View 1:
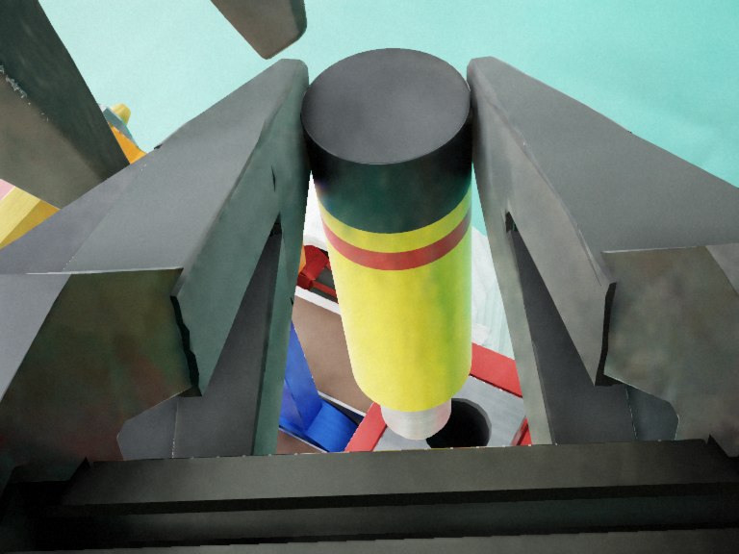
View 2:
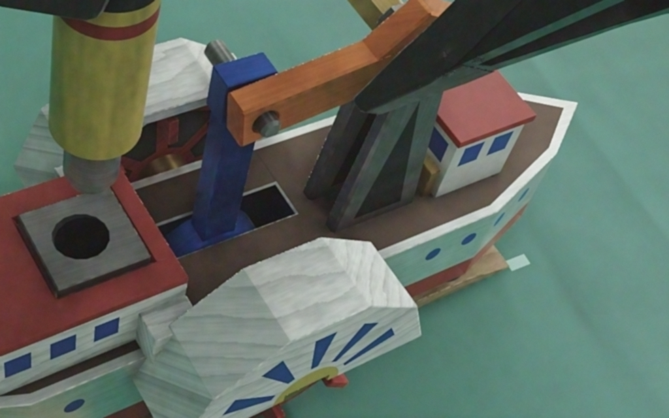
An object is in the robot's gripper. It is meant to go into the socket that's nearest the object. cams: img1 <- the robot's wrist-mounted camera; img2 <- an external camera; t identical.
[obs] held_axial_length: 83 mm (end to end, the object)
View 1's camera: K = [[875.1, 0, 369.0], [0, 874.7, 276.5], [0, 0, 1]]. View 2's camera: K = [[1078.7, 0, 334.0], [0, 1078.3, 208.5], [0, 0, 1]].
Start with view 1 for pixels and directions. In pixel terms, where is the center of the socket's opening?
(457, 428)
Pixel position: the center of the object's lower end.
(416, 413)
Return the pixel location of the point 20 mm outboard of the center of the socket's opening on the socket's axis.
(454, 386)
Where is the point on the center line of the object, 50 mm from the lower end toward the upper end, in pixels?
(401, 261)
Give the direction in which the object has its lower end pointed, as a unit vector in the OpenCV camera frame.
[0.09, 0.60, 0.79]
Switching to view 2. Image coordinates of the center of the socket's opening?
(80, 236)
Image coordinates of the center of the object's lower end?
(90, 176)
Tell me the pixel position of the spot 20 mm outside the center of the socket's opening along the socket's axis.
(82, 189)
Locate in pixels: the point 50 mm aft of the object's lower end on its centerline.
(103, 41)
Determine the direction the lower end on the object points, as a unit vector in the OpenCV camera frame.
[-0.24, 0.57, 0.79]
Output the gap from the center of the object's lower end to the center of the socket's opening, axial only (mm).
15.0 mm
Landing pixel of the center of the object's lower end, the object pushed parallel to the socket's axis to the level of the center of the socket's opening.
(88, 211)
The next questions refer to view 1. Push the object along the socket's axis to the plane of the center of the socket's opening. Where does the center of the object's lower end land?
(421, 443)
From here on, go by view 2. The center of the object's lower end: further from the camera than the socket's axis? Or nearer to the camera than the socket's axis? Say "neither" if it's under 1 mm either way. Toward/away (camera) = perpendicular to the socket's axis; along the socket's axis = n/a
Further
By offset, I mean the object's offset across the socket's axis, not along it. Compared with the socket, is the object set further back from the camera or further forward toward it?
Further back
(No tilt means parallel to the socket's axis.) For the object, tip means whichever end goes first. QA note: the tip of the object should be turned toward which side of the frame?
Right
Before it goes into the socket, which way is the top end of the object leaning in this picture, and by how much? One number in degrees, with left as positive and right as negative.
-1.6°
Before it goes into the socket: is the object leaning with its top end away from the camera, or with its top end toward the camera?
toward
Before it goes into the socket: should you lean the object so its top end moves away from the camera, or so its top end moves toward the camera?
away
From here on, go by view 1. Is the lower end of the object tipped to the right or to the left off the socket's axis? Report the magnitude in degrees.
Left, 1.3°
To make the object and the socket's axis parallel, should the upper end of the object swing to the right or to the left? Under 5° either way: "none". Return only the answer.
none
